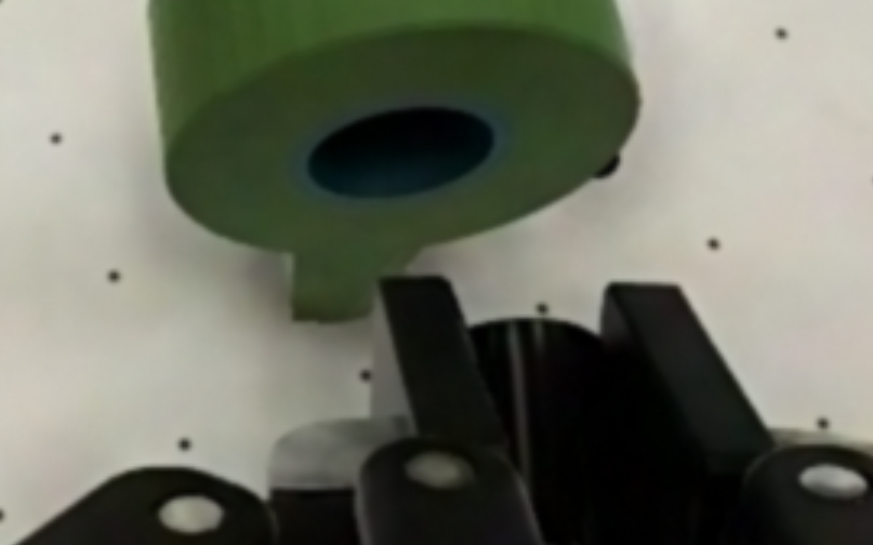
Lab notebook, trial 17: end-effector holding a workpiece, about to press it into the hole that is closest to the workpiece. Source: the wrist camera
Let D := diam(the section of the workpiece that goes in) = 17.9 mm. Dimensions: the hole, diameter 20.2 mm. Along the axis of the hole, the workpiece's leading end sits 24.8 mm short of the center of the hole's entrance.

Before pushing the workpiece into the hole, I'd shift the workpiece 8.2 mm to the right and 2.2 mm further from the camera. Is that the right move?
Not yet. That move goes the wrong way. Swing the workpiece's rear end 7° to the right, pivoting on its leading end. Shift the workpiece 8.2 mm to the left and 2.2 mm further from the camera. Then slide it straight in.
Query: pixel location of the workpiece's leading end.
(519, 346)
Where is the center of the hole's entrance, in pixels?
(400, 155)
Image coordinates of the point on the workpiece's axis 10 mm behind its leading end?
(526, 443)
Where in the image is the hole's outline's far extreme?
(409, 194)
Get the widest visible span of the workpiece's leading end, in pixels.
165 px
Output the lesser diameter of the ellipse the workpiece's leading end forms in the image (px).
59 px
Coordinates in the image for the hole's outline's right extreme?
(494, 136)
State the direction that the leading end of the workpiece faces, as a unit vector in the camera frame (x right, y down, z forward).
[0.04, -0.89, 0.45]
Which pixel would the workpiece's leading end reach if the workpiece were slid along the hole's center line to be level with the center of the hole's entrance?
(474, 130)
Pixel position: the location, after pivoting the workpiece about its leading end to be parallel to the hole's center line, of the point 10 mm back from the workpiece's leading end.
(539, 442)
